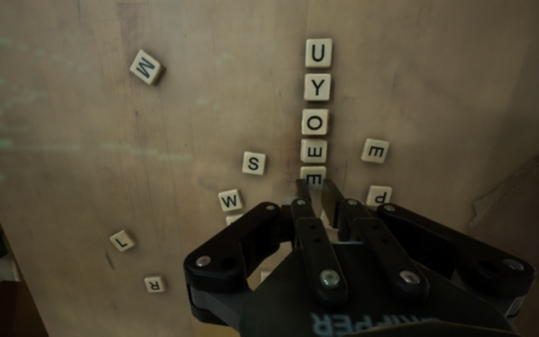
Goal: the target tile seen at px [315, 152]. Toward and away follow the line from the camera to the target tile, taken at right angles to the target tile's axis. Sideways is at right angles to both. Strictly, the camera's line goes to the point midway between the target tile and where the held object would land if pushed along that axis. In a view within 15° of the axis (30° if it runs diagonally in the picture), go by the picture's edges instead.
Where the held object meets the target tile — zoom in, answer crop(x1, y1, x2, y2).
crop(260, 120, 360, 220)
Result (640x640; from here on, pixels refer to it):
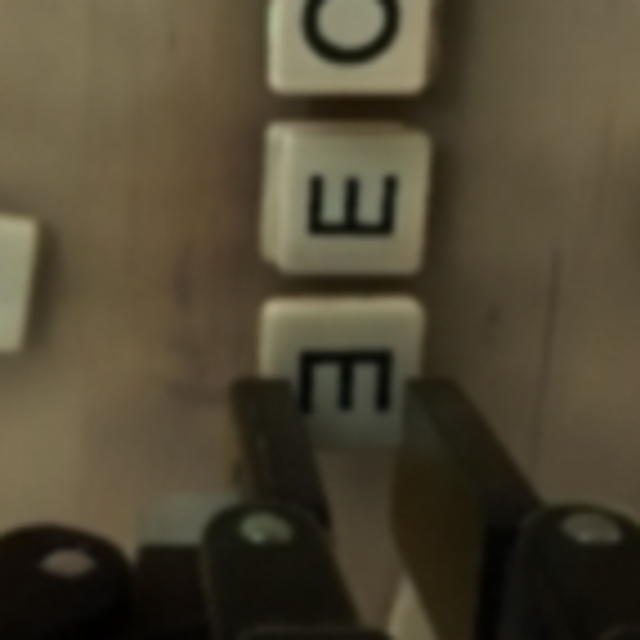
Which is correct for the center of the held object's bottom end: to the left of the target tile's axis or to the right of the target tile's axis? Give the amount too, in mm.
left, 12.0 mm
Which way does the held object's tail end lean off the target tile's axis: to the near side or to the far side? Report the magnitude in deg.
0°
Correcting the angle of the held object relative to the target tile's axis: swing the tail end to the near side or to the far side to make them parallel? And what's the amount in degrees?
0°
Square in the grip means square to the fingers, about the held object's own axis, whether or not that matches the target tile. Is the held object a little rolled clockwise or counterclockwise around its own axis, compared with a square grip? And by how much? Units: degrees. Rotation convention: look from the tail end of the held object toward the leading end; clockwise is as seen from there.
counterclockwise, 1°
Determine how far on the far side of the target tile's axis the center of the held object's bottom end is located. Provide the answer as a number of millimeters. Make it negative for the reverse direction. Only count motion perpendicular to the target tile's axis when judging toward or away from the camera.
12.8
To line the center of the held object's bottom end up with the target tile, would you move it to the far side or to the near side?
near side
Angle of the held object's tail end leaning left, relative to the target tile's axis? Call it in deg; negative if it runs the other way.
-2
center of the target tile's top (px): (354, 206)
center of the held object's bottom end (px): (336, 369)
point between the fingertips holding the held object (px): (335, 447)
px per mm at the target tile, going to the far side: 7.4
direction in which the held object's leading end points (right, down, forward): [0.00, -0.29, 0.96]
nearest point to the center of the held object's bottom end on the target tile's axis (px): (375, 234)
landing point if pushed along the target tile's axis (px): (319, 332)
